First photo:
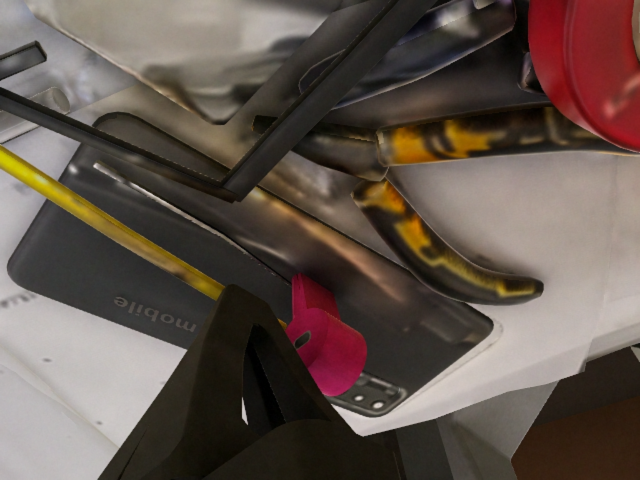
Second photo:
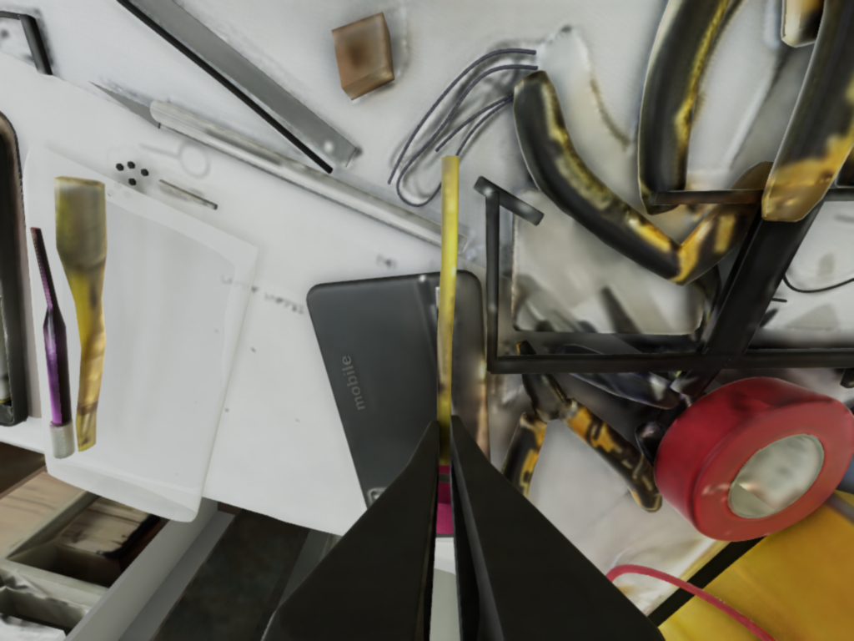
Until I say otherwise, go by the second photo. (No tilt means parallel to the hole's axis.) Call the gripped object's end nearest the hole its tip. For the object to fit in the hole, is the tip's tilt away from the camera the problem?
No

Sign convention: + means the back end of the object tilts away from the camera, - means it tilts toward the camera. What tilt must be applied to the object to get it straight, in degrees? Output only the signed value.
-3

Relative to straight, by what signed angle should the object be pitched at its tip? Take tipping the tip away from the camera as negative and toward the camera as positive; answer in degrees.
-3°
